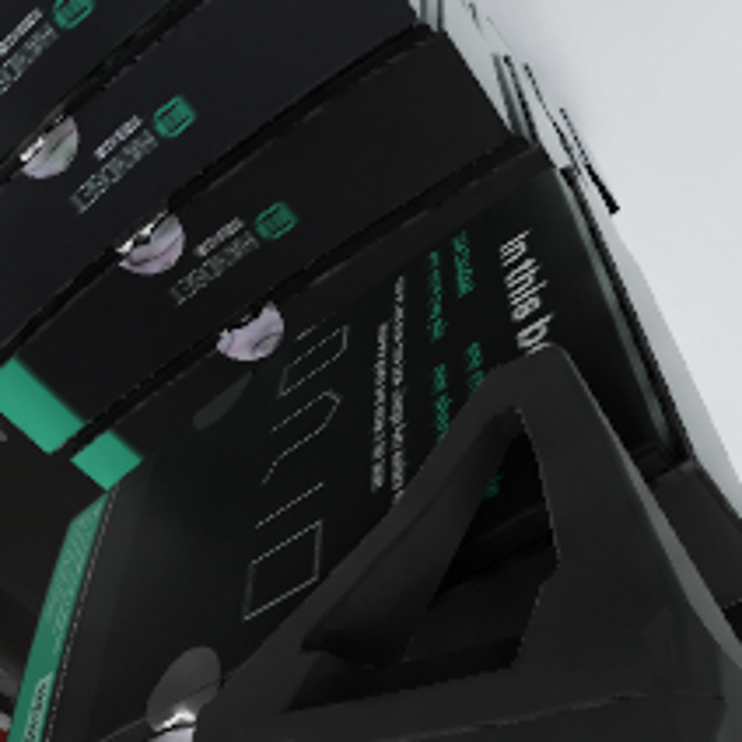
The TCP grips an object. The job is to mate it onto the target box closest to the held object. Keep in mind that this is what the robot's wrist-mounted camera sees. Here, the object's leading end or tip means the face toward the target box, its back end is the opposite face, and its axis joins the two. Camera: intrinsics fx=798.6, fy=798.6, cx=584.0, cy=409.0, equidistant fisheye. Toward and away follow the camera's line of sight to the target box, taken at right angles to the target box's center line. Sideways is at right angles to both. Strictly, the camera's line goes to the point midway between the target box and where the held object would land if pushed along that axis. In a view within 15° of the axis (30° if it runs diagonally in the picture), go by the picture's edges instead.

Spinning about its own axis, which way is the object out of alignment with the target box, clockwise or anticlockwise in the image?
It's out anticlockwise.
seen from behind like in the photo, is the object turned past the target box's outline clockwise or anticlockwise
anticlockwise
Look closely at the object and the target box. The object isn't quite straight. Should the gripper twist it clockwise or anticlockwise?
clockwise
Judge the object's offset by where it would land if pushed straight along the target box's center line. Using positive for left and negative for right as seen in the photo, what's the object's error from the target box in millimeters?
-7.2 mm
